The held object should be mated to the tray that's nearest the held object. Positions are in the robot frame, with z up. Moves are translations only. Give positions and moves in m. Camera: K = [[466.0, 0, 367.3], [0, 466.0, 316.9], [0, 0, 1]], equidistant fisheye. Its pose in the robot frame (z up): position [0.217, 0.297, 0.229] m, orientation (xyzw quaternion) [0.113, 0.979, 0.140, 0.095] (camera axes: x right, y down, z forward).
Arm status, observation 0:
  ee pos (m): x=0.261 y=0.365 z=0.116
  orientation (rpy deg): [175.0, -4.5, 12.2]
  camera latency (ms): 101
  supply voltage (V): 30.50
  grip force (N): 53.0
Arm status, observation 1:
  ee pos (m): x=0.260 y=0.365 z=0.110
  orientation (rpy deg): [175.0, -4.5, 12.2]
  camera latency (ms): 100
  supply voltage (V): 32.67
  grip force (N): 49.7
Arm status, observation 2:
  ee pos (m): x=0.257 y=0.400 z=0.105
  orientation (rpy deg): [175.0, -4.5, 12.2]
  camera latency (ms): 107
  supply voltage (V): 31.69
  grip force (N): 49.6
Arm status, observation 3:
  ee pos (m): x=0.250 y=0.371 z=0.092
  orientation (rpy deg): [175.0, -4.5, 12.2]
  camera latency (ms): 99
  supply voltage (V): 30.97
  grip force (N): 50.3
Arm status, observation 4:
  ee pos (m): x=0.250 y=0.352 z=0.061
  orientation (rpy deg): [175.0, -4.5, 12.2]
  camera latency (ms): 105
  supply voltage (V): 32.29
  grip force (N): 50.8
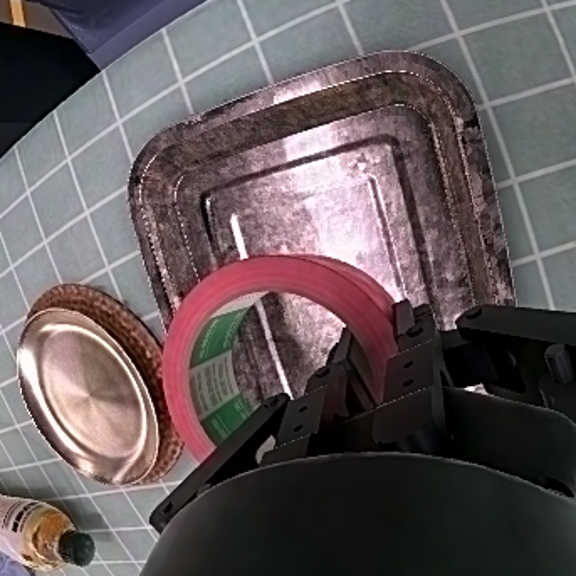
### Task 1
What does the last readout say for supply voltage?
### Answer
32.29 V
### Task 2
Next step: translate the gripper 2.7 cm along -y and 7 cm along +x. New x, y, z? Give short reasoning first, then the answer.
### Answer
Now at x=0.250 y=0.352 z=0.061
Move by x=0.070 y=-0.027 z=0.000
x: 0.250 + 0.070 = 0.320
y: 0.352 - 0.027 = 0.325
z: 0.061 + 0.000 = 0.061
Answer: x=0.320 y=0.325 z=0.061
